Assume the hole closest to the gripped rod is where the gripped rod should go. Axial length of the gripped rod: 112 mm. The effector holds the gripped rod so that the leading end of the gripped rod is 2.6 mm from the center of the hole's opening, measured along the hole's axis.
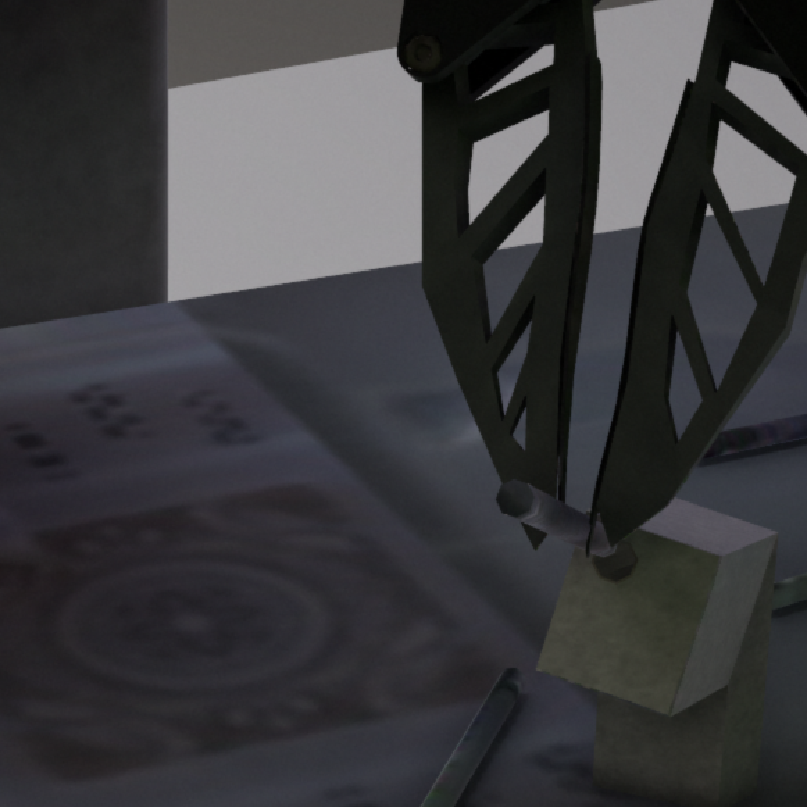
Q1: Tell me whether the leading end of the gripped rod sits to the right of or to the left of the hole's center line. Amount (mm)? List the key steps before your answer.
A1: Leading end at (602, 541), hole at (614, 560)
Gap along the axis ≈ 2.6 mm
Pushed straight in, it lands at (606, 540)
Its miss has a component of 8.2 px to the left
Scale that way ≈ 6.53 px/mm
Offset = 8.2 / 6.53 = 1.3 mm
Final answer: 1.3 mm left
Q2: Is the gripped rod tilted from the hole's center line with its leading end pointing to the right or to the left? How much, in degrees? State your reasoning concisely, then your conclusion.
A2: Leading end at (602, 541)
50 mm back along its center line: (567, 524)
If it were straight, that would be at (519, 571)
The difference has a component of 45.8 px to the right
At about 7.05 px/mm, that's 45.8 / 7.05 = 6.5 mm
Its tail end leans asin(6.5 / 50) = 7° that way, so its leading end points to the left
Final answer: 7° left
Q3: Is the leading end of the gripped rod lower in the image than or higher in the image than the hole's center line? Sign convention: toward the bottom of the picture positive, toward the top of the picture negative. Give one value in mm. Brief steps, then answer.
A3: Leading end at (602, 541), hole at (614, 560)
Gap along the axis ≈ 2.6 mm
Pushed straight in, it lands at (606, 540)
Its miss has a component of 20.2 px toward the top of the picture
Scale that way ≈ 6.61 px/mm
Offset = 20.2 / 6.61 = 3.1 mm
Final answer: -3.1
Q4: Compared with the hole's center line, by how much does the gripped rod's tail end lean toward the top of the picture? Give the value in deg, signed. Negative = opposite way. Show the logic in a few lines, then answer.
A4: Leading end at (602, 541)
50 mm back along its center line: (567, 524)
If it were straight, that would be at (519, 571)
The difference has a component of 48.1 px toward the top of the picture
At about 7.18 px/mm, that's 48.1 / 7.18 = 6.7 mm
Its tail end leans asin(6.7 / 50) = 8° that way, so its leading end points toward the bottom of the picture
Final answer: +8
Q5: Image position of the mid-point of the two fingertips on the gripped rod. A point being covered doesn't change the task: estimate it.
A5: (574, 534)
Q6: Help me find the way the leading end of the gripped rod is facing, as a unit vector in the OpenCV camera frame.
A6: [0.24, 0.01, 0.97]
